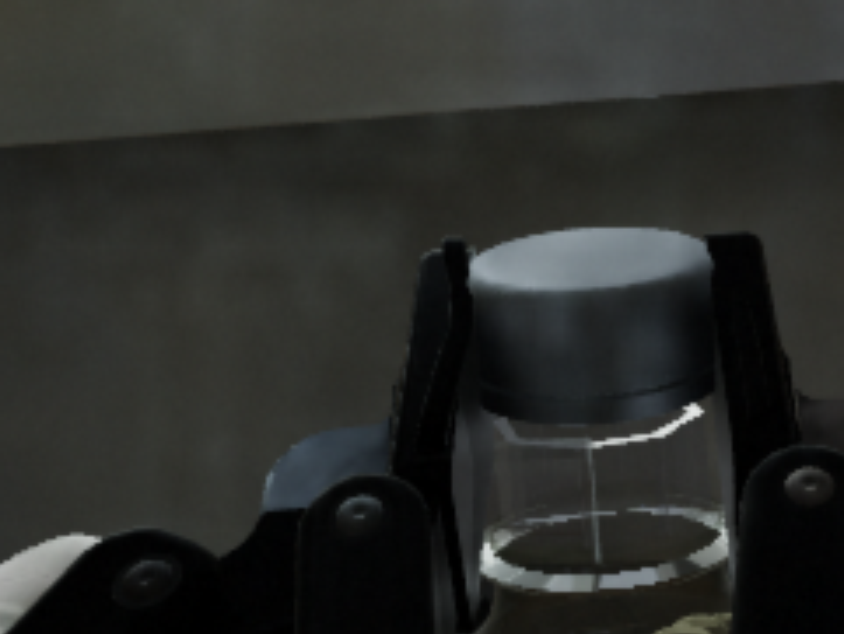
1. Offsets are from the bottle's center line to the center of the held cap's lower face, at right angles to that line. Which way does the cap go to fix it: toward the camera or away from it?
Toward the camera, 3 mm.
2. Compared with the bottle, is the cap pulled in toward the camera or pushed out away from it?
Pushed out
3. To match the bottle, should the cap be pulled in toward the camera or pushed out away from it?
Pulled in
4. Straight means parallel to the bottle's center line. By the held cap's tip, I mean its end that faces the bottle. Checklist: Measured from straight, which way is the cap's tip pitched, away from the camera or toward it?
The tip is pitched 4° away from the camera.
